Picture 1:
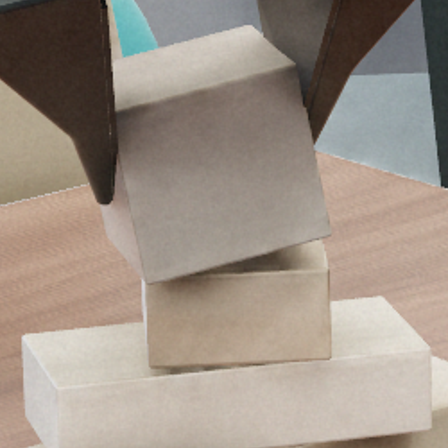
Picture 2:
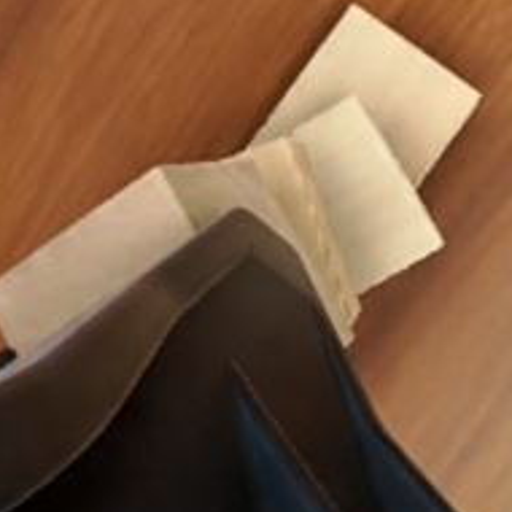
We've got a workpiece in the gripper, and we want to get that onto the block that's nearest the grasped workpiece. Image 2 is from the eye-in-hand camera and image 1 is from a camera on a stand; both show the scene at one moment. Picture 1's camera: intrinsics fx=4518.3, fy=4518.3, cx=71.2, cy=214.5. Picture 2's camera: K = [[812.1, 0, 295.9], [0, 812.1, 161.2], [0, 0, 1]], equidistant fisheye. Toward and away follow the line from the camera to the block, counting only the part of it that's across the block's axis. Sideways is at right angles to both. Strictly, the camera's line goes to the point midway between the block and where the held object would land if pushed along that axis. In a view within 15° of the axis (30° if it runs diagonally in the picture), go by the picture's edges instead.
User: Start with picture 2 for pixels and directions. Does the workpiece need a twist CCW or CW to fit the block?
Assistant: It needs an 11° twist CW.
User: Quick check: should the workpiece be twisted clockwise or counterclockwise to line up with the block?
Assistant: clockwise
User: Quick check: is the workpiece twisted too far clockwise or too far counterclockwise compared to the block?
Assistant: counterclockwise
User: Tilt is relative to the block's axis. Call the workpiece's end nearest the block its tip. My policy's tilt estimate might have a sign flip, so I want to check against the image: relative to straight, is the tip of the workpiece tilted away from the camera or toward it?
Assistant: The tip is tilted toward the camera.
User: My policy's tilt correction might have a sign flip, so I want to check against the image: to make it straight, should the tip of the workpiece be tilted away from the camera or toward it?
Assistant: The tip should be tilted away from the camera.
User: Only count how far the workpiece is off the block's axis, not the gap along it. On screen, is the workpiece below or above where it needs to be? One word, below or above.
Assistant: below
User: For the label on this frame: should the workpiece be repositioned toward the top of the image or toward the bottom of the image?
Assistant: Top
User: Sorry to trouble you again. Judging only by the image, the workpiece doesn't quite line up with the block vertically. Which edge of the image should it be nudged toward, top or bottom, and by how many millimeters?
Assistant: Top, 4 mm
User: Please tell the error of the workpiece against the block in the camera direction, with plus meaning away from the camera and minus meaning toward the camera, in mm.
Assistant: +3 mm
